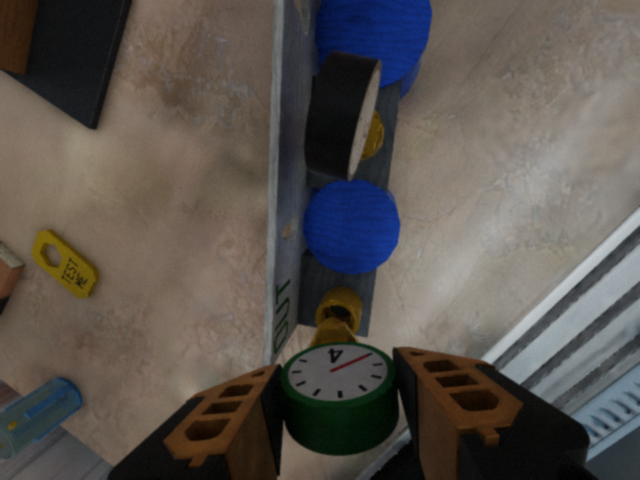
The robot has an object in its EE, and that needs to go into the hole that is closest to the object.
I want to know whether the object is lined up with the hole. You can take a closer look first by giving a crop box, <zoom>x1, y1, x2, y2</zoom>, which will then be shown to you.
<zoom>280, 290, 390, 400</zoom>
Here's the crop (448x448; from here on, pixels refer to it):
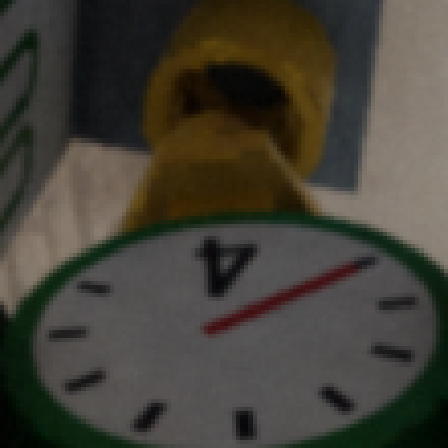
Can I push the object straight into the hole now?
Not yet. Swing the object's tail end 11° to the left and 11° away from the viewer, pivoting on its leading end. Then slide it straight in.
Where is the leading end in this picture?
(212, 153)
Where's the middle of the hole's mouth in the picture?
(231, 126)
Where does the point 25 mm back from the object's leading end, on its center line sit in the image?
(221, 230)
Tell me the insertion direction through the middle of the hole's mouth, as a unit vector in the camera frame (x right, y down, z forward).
[0.23, -0.23, 0.95]
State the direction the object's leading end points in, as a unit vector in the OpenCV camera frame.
[0.00, -0.11, 0.99]
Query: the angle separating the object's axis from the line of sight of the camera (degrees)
23
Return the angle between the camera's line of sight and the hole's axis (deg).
31
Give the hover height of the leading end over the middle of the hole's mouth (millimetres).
7.9
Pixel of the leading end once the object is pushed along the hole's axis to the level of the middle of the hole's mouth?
(221, 127)
